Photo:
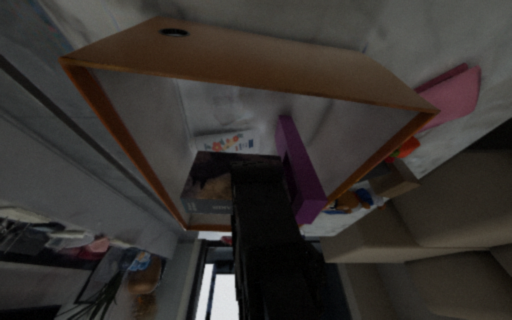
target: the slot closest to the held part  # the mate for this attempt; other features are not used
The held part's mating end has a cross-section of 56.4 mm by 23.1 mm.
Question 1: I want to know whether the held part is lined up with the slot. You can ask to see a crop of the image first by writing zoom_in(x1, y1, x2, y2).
zoom_in(180, 100, 350, 270)
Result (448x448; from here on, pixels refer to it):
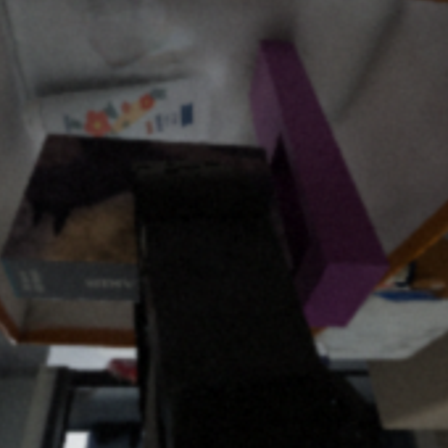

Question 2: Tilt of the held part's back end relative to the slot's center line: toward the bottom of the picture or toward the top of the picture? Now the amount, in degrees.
Down, 1 deg

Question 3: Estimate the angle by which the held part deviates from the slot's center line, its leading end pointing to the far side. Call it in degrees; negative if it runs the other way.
1

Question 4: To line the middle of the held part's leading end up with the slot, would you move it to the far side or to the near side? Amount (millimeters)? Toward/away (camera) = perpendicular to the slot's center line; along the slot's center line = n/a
Unclear from this view: somewhere between 3.0 mm to the near side and 12.0 mm to the far side. I'd look again from closer, or from another side.

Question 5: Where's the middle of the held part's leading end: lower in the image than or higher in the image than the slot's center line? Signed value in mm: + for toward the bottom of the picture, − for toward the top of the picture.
7.1
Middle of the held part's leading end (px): [270, 218]
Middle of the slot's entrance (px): [285, 200]
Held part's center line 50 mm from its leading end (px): [135, 212]
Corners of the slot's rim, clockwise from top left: [280, 129], [311, 242], [291, 285], [267, 172]
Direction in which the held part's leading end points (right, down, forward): [0.99, 0.06, 0.10]
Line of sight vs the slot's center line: 73 deg
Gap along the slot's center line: 6.4 mm
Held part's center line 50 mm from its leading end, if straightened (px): [135, 210]
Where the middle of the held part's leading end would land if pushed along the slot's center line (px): [287, 219]
